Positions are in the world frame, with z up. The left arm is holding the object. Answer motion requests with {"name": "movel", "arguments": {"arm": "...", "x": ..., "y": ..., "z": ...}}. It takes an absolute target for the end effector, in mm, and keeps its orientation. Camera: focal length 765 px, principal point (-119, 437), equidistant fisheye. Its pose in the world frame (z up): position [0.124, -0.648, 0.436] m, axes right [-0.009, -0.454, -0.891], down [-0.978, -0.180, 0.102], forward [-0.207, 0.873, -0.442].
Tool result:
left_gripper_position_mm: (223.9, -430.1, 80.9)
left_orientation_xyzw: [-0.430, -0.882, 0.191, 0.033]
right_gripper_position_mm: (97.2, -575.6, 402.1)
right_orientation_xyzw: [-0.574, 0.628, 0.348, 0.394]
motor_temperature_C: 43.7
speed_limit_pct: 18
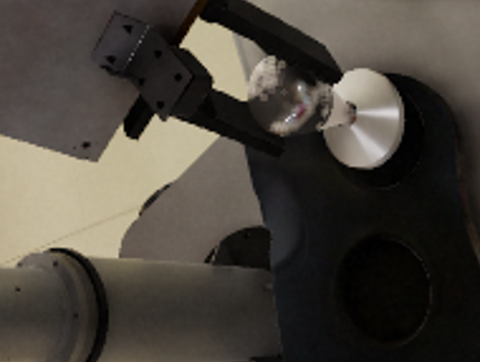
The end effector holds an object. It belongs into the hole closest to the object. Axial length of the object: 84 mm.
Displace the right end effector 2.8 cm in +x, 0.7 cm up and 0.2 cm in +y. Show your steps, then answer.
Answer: Now at (97.2, -575.6, 402.1)
Move by (28.0, 2.0, 7.0)
x: 97.2 + 28.0 = 125.2
y: -575.6 + 2.0 = -573.6
z: 402.1 + 7.0 = 409.1
Answer: {"name": "movel", "arguments": {"arm": "right", "x": 125.2, "y": -573.6, "z": 409.1}}
